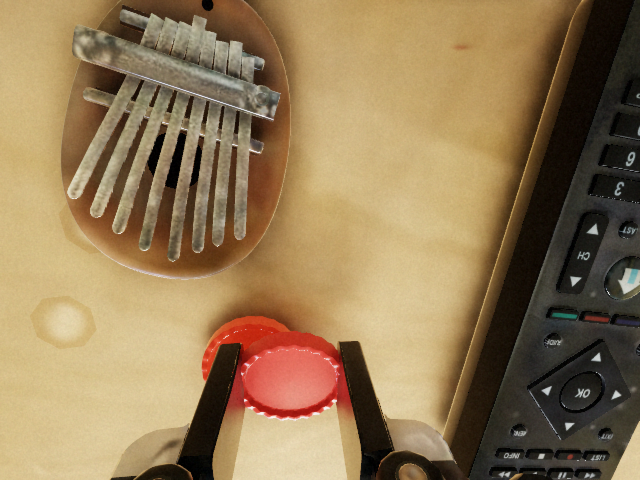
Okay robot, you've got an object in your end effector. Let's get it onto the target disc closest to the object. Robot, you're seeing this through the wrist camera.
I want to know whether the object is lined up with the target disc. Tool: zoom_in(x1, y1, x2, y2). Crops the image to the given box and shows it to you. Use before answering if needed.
zoom_in(130, 170, 440, 480)
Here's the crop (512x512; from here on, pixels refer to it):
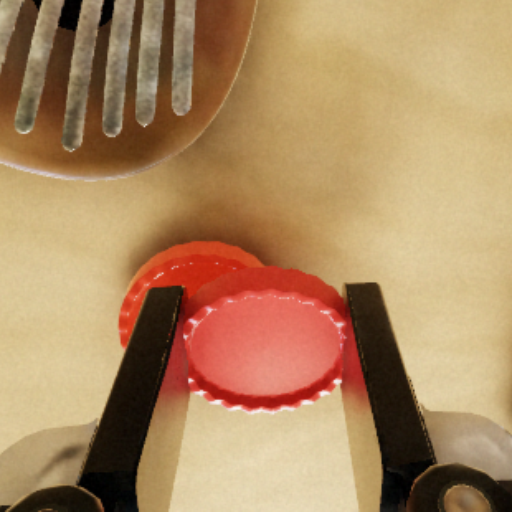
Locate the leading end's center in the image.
(266, 329)
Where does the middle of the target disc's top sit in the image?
(201, 327)
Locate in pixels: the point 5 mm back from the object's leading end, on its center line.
(265, 352)
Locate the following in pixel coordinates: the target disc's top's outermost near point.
(202, 254)
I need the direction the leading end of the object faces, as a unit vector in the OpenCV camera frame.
[-0.06, -0.47, 0.88]
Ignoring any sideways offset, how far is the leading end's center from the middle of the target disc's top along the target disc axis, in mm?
7 mm
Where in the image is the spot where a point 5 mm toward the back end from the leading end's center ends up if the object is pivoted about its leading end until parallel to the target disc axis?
(267, 347)
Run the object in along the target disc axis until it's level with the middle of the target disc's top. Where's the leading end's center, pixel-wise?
(264, 305)
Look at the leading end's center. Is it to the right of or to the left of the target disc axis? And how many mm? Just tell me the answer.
12 mm right
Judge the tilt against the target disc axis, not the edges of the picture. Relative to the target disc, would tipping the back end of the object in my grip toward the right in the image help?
Yes
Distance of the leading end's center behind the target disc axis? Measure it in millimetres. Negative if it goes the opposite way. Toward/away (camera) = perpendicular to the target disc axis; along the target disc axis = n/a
-5
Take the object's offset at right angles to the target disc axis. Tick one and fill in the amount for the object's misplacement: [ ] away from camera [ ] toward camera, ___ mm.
Toward camera, 5 mm
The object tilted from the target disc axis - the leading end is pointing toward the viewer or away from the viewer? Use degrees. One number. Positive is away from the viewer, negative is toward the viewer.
-13
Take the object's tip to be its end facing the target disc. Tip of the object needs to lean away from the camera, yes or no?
Yes
